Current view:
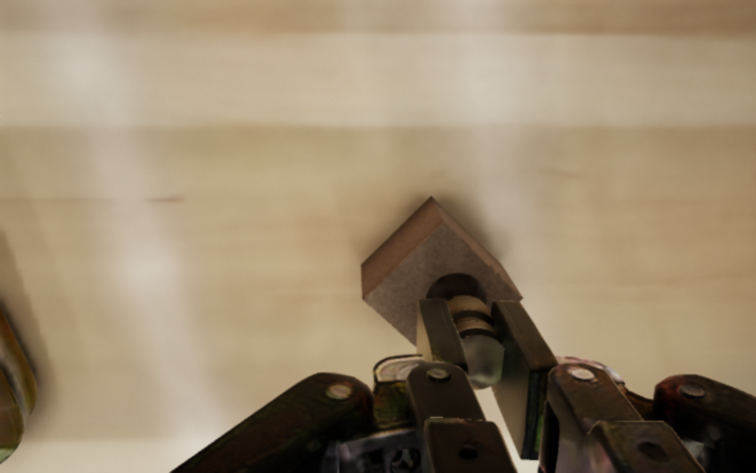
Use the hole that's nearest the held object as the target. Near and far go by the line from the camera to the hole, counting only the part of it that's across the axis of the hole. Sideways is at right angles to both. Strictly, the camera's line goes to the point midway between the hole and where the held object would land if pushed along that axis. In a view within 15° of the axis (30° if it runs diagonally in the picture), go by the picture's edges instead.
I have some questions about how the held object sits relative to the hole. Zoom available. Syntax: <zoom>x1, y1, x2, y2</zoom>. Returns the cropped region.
<zoom>390, 230, 520, 360</zoom>
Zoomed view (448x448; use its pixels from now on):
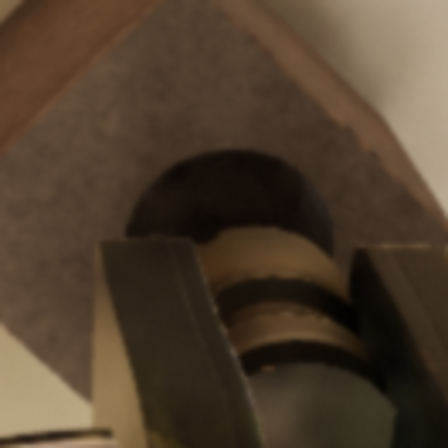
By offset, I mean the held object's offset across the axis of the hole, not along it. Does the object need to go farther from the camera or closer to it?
Closer to the camera, by 2 mm.
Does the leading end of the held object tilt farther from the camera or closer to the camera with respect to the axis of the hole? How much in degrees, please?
Closer, 1.5°
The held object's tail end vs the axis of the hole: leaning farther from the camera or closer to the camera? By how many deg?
Farther, 1.5°
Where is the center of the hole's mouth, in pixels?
(228, 248)
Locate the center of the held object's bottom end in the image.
(247, 312)
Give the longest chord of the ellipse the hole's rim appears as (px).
213 px
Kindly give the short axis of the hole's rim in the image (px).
193 px
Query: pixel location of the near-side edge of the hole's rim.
(192, 156)
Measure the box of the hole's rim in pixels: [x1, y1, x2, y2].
[123, 150, 333, 344]
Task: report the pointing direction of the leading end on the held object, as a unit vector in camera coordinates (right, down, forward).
[-0.03, -0.32, 0.95]
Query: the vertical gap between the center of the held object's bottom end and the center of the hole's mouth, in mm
8 mm
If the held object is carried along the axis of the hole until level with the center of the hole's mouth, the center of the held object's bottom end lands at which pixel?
(231, 272)
